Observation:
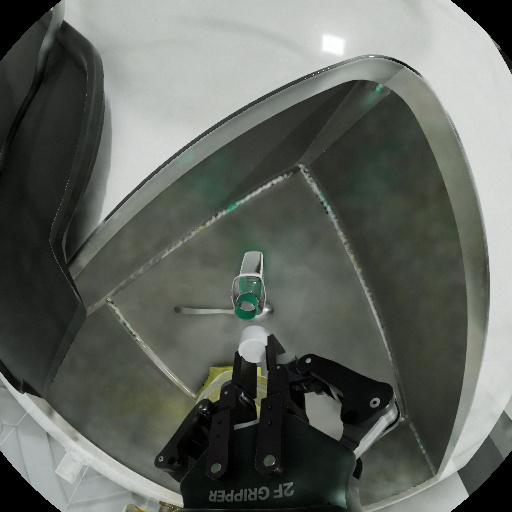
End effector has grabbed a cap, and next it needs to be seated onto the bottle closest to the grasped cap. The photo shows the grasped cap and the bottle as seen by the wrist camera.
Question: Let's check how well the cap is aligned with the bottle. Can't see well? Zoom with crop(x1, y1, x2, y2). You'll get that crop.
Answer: crop(190, 280, 290, 380)
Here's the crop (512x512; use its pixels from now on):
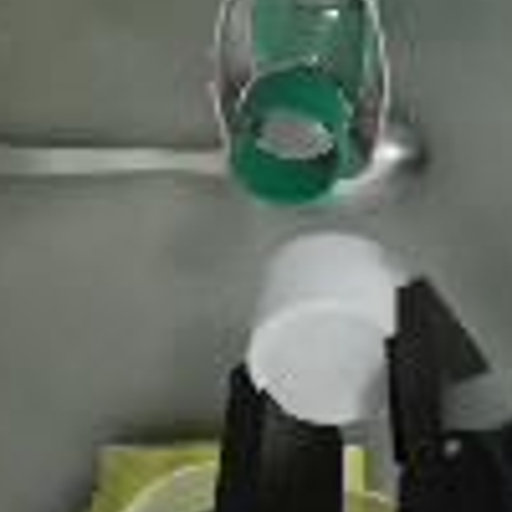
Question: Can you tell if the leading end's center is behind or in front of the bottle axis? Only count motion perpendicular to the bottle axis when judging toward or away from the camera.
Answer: behind
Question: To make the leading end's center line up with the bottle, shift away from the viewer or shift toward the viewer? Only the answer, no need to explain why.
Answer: toward
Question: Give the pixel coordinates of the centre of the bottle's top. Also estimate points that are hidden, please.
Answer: (285, 157)
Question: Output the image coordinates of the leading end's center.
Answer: (334, 294)
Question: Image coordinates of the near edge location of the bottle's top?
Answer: (292, 106)
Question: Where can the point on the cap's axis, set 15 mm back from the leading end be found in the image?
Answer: (329, 354)
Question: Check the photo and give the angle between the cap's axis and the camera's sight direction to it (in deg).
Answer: 36°
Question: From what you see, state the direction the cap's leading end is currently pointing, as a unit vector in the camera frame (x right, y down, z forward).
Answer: [0.05, -0.25, 0.97]
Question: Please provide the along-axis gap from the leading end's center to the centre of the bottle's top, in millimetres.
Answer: 28.6 mm
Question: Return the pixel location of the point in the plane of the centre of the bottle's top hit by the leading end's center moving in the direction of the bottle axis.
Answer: (343, 198)
